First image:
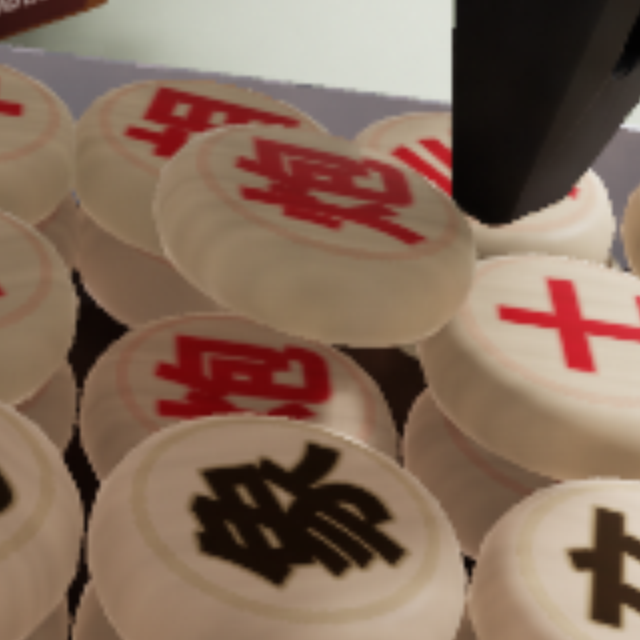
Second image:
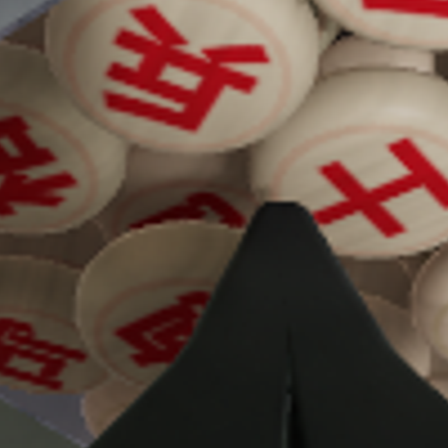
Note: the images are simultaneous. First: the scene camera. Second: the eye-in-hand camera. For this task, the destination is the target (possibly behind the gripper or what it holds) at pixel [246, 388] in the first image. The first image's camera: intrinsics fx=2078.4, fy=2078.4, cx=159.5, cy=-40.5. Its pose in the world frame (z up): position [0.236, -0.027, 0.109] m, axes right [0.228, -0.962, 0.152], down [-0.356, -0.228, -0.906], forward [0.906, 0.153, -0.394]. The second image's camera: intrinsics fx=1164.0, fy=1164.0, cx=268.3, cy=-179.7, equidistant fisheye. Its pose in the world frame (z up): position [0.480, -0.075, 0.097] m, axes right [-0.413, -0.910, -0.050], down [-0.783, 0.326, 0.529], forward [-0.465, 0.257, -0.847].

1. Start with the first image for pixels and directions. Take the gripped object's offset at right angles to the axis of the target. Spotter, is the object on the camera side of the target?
No

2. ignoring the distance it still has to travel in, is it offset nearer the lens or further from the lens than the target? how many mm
further from the lens, 3.0 mm

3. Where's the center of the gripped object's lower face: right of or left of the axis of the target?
Right

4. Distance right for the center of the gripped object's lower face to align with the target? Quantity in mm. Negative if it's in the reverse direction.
-2.6

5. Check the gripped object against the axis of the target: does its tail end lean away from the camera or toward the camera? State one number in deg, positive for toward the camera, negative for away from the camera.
-4

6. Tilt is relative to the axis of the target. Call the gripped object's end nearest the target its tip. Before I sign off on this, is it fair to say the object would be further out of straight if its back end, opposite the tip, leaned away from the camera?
Yes

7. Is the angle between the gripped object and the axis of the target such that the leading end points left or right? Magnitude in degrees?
Left, 4°

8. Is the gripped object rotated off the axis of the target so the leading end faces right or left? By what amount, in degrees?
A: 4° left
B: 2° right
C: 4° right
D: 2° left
A
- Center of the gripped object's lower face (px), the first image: [302, 273]
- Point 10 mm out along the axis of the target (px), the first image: [267, 286]
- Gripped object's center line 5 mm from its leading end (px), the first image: [318, 220]
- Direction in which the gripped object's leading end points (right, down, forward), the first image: [-0.23, 0.91, 0.34]
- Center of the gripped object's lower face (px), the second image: [197, 288]
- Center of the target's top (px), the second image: [199, 238]
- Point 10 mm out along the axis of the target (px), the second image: [192, 305]
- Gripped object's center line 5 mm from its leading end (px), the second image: [195, 322]
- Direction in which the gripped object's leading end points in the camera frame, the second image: [0.01, -0.45, 0.89]
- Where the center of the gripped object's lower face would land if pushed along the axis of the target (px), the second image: [205, 219]
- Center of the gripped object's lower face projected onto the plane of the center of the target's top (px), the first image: [280, 375]
